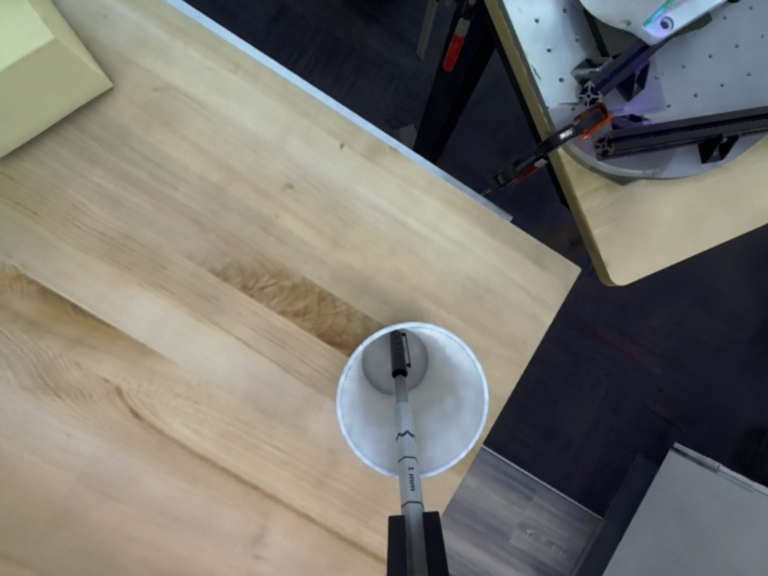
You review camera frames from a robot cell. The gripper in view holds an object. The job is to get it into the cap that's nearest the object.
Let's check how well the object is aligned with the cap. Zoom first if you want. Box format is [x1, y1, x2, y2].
[350, 340, 450, 440]
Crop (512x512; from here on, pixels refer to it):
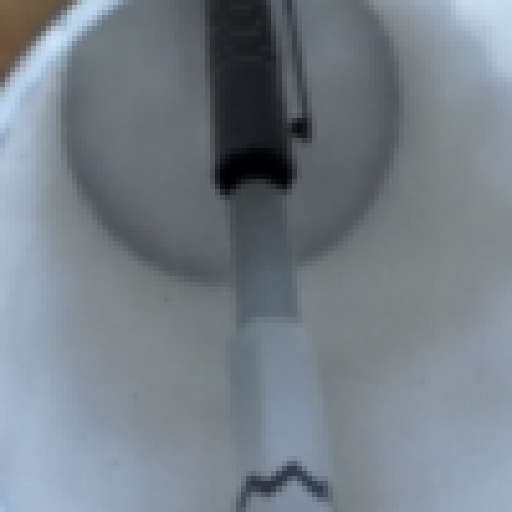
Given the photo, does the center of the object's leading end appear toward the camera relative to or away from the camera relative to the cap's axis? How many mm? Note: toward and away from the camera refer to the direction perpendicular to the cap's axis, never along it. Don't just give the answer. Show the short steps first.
Leading end at [256, 204], cap at [254, 177]
Gap along the axis ≈ 2.6 mm
Pushed straight in, it lands at [254, 190]
Its miss has a component of 13.5 px away from the camera
Scale that way ≈ 4.74 px/mm
Offset = 13.5 / 4.74 = 2.8 mm
So: away, 2.8 mm
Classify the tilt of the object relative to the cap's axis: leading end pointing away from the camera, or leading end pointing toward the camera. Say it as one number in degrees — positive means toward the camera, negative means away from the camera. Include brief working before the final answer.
If it were straight, the object would be seen about 49° from end-on
It's seen about 42° from end-on
Its back end leans 49 - 42 = 7° toward the camera, so its leading end points away from the camera
So: -7
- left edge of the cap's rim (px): [219, 180]
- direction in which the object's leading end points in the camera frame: [-0.02, -0.40, 0.91]
